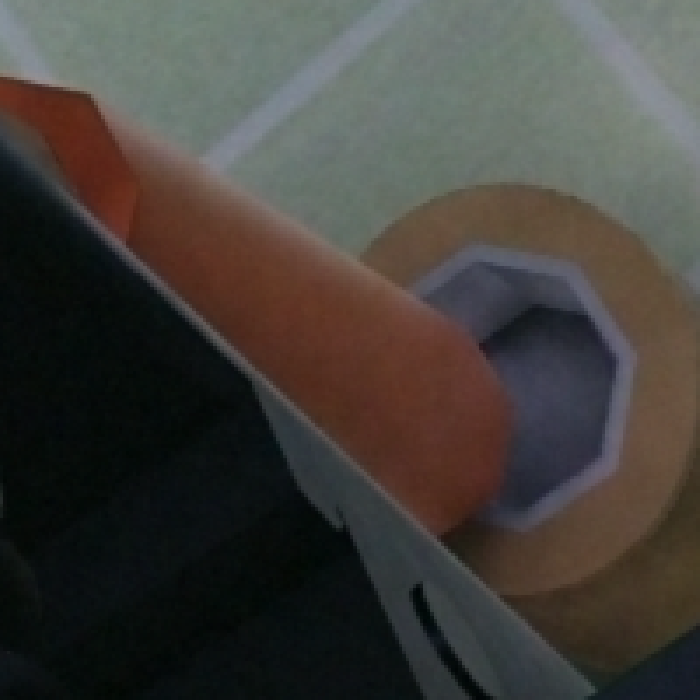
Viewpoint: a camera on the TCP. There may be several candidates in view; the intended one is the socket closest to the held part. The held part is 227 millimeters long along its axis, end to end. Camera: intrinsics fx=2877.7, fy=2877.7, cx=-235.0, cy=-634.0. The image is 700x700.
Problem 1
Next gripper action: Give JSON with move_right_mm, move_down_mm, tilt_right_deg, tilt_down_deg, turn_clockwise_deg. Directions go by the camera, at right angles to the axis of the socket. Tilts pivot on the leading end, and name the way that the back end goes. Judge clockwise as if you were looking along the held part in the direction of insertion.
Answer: {"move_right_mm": 6.3, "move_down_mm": -3.2, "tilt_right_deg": -3, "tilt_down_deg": -4, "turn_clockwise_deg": 0}

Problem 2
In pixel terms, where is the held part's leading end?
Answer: x=409, y=426

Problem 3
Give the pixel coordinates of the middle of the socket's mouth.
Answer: x=498, y=383

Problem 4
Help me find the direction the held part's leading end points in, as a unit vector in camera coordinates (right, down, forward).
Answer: [0.49, 0.44, 0.75]

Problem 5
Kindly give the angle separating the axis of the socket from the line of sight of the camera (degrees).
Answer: 24°

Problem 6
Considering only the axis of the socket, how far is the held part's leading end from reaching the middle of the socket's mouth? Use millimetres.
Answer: 3.9 mm

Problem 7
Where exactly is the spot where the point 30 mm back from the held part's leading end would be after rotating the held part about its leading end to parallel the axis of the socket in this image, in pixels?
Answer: x=247, y=327

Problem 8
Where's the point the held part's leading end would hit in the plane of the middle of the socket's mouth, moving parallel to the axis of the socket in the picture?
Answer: x=428, y=437

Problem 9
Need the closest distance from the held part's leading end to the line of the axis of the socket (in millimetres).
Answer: 7.1 mm
